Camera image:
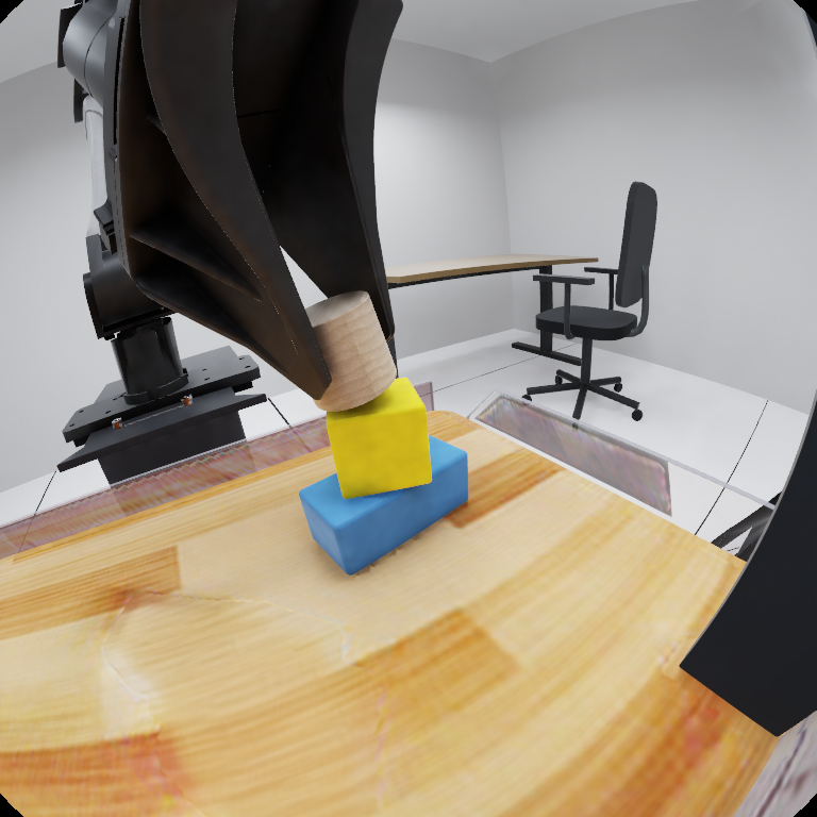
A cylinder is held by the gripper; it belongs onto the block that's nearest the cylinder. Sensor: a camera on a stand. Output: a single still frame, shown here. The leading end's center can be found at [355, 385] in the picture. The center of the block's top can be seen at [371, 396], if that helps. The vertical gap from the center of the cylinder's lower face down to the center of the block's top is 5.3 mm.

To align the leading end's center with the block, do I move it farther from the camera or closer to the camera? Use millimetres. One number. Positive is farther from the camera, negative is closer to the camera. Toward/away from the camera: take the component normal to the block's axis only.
1
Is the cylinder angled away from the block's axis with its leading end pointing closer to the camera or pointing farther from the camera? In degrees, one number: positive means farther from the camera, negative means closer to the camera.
6
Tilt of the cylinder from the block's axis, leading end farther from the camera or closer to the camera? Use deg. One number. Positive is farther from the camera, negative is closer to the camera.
6
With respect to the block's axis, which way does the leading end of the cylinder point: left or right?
right
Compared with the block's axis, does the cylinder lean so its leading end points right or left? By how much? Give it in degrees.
right, 13°
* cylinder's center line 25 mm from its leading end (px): [327, 321]
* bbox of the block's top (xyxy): [325, 375, 426, 423]
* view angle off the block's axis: 68°
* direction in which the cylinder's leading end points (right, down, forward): [0.30, 0.80, 0.51]
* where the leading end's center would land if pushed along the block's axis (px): [357, 399]
